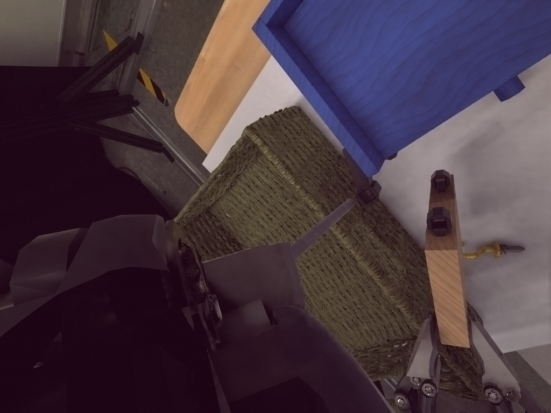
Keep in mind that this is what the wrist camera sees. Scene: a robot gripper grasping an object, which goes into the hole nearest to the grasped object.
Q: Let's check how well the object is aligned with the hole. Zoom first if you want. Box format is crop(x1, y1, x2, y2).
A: crop(300, 160, 400, 260)
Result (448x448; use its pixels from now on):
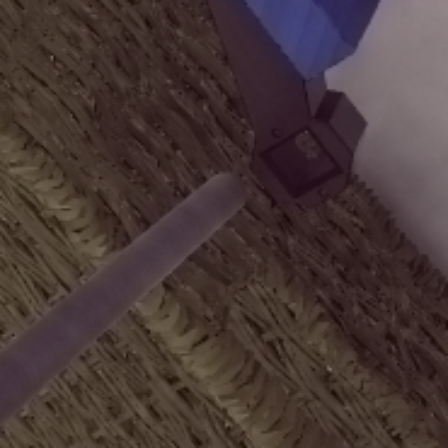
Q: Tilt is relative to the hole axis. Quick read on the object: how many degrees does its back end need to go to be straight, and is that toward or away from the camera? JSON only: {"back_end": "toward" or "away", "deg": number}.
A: {"back_end": "away", "deg": 5}
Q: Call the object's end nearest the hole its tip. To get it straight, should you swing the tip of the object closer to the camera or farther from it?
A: closer
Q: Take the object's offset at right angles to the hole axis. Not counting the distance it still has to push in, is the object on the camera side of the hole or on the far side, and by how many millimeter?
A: On the far side, 6.2 mm.
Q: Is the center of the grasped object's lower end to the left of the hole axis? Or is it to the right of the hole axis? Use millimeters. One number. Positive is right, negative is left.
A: -6.7
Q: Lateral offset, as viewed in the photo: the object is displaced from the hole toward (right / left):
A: Left
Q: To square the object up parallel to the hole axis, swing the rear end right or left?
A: right
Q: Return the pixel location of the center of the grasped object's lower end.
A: (235,184)
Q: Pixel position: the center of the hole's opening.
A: (300,162)
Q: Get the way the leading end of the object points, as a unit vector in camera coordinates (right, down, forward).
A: [0.55, -0.31, 0.78]
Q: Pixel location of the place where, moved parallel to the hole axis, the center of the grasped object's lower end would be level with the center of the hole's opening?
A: (241,175)
